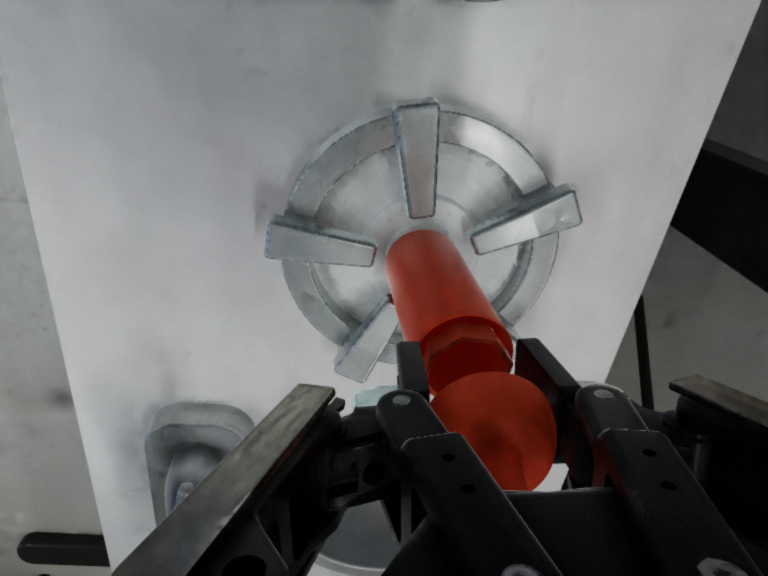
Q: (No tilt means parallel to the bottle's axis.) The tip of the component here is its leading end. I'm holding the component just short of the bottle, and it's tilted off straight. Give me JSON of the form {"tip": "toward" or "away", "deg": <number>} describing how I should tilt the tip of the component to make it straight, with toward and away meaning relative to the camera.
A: {"tip": "toward", "deg": 8}
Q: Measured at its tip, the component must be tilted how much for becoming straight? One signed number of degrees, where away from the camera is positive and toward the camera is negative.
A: -8°
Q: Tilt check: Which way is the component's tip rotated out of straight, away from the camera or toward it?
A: The tip is rotated 8° away from the camera.
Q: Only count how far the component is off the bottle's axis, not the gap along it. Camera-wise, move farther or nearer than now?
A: Farther
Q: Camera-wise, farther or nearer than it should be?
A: Nearer
